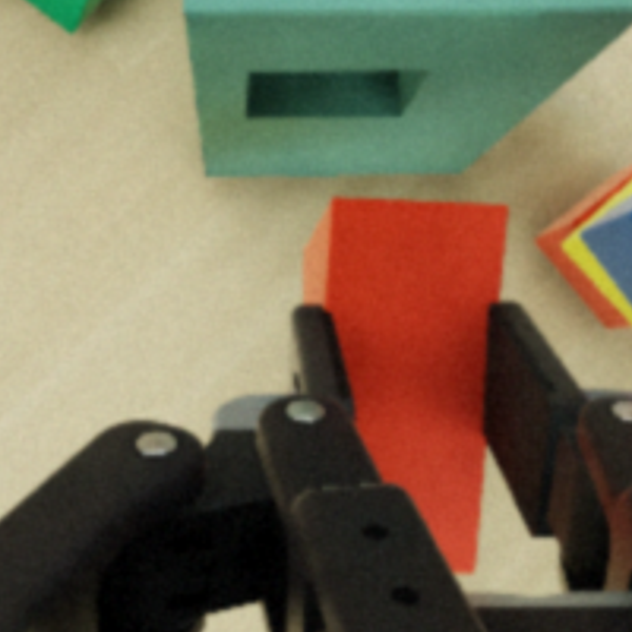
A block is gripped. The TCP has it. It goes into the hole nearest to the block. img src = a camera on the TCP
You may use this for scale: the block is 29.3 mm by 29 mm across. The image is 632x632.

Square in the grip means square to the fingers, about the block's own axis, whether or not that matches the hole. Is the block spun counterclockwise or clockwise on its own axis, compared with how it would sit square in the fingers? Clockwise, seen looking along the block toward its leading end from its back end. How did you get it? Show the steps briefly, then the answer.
Across its leading end, its midline runs from (316, 225) to (478, 232)
Square in the fingers, that would run from (315, 228) to (481, 230)
So it's rolled about 5° clockwise
=> clockwise
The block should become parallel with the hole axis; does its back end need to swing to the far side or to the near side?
far side
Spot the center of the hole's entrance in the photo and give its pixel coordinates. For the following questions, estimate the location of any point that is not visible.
(331, 96)
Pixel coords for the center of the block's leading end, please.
(398, 229)
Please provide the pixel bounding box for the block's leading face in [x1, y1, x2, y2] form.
[302, 196, 508, 256]
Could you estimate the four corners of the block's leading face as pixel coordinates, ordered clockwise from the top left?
(332, 196), (508, 204), (453, 256), (302, 251)
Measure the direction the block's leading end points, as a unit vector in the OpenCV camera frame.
[0.00, -0.95, 0.32]
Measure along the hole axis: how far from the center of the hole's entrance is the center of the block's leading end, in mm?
24.8 mm
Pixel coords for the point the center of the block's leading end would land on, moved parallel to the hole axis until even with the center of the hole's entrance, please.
(392, 91)
